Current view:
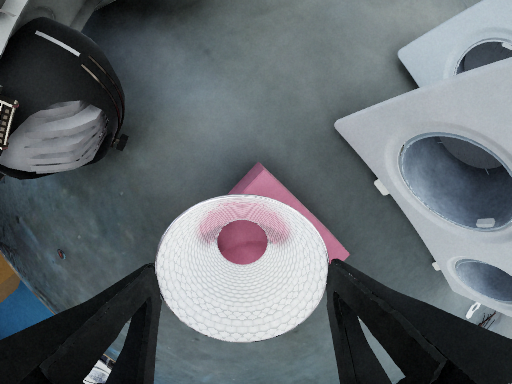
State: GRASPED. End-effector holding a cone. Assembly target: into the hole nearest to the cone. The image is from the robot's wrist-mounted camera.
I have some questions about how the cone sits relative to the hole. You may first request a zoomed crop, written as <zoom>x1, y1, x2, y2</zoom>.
<zoom>30, 70, 340, 380</zoom>
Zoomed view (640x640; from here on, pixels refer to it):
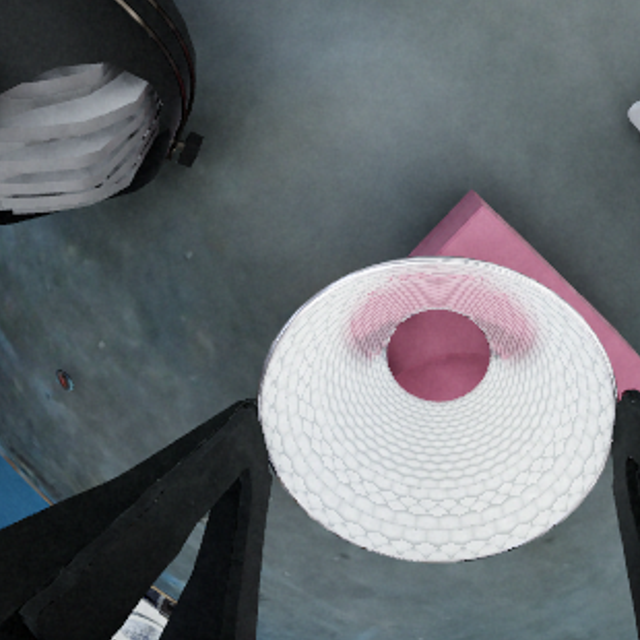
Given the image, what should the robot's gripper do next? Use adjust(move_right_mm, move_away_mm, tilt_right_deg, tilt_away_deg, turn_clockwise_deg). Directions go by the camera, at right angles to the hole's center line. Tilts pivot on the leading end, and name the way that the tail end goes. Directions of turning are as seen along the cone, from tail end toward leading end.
adjust(5.1, 28.8, 0, 2, 0)
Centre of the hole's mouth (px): [460, 430]
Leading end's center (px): [438, 356]
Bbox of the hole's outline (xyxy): [372, 352, 546, 494]
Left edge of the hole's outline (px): [373, 433]
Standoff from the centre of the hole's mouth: 6 mm
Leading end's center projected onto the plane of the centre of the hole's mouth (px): [438, 347]
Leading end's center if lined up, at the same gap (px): [461, 441]
